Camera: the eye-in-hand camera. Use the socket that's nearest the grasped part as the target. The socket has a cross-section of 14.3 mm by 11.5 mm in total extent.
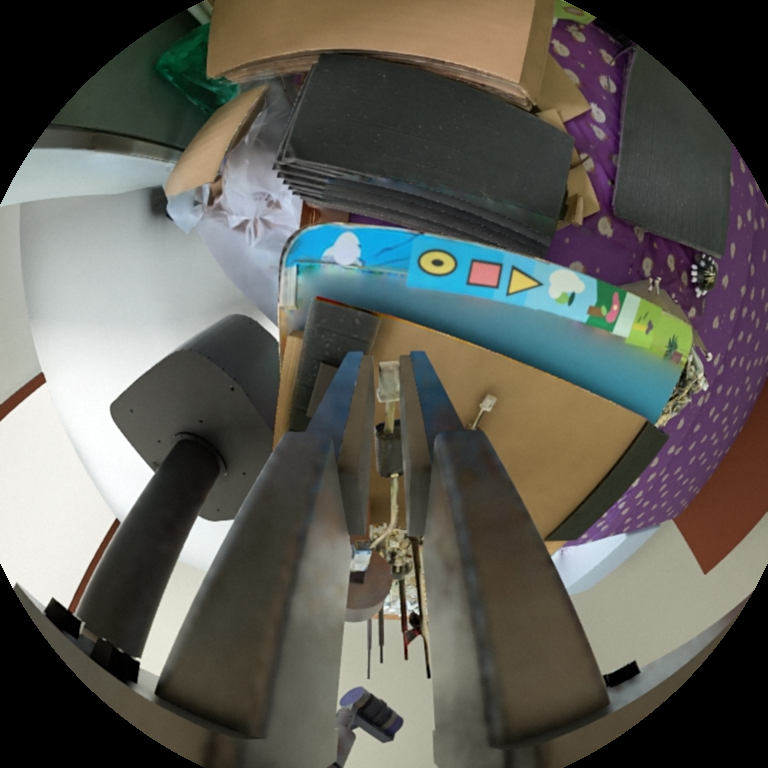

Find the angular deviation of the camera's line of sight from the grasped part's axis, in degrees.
25
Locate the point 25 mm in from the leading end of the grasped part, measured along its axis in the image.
(360, 548)
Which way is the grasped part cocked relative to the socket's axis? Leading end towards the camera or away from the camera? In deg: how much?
0 deg
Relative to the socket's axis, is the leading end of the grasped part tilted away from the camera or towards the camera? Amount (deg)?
0 deg
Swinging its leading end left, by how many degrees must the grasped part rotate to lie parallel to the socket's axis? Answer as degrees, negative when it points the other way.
-1
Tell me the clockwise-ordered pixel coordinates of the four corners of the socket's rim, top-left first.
(346, 568), (365, 570), (364, 584), (344, 581)
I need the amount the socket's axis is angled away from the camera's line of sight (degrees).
23
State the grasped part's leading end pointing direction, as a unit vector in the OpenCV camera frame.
[-0.16, 0.86, 0.49]
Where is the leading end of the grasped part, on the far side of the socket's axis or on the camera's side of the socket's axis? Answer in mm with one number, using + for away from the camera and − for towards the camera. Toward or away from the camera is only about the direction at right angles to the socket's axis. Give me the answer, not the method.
-3.4
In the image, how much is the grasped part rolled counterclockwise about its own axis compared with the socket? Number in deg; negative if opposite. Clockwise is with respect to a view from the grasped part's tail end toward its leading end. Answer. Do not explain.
16
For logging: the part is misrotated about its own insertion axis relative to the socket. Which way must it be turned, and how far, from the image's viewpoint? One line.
clockwise 16 degrees
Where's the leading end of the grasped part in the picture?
(356, 565)
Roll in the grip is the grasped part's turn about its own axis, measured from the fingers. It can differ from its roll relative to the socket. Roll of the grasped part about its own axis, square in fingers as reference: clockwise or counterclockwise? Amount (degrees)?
14 deg counterclockwise
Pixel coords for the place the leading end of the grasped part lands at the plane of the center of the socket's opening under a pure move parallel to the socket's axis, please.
(354, 580)
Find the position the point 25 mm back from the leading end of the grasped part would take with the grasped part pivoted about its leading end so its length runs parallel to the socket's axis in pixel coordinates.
(359, 548)
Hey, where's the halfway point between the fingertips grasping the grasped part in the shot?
(386, 381)
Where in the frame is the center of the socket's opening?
(355, 576)
